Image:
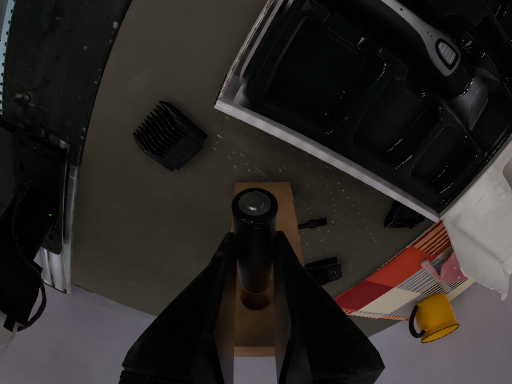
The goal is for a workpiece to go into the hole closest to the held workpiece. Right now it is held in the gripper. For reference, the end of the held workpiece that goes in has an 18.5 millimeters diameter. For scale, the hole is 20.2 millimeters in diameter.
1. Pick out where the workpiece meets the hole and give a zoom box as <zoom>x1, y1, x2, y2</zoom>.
<zoom>160, 160, 340, 340</zoom>
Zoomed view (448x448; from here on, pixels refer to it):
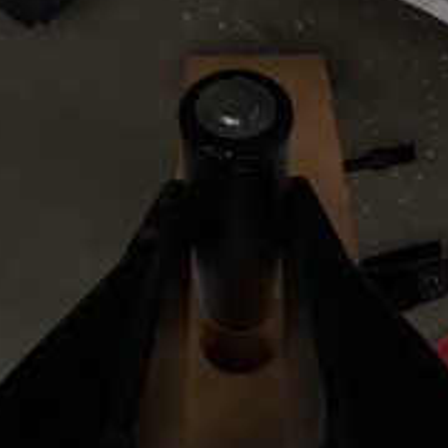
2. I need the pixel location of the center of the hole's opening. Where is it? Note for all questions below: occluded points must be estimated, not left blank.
(239, 338)
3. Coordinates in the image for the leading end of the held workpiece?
(238, 299)
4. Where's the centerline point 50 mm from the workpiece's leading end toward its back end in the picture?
(236, 173)
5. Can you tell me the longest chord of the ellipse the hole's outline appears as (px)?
78 px
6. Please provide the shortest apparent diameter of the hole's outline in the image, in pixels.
68 px
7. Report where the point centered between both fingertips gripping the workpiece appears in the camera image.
(236, 240)
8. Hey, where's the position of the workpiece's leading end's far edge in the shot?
(237, 265)
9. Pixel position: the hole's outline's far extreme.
(238, 305)
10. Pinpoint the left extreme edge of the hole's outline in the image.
(199, 339)
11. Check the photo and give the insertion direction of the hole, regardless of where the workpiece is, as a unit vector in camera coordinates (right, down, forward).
[0.01, 0.76, 0.64]
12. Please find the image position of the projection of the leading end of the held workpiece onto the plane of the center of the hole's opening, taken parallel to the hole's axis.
(238, 333)
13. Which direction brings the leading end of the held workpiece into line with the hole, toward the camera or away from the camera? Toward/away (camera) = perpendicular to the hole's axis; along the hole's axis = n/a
Toward
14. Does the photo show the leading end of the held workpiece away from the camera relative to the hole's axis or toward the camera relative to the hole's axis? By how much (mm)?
Away, 2 mm
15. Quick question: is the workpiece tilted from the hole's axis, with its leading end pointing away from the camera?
Yes
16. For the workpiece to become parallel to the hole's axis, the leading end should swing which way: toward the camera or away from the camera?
Toward
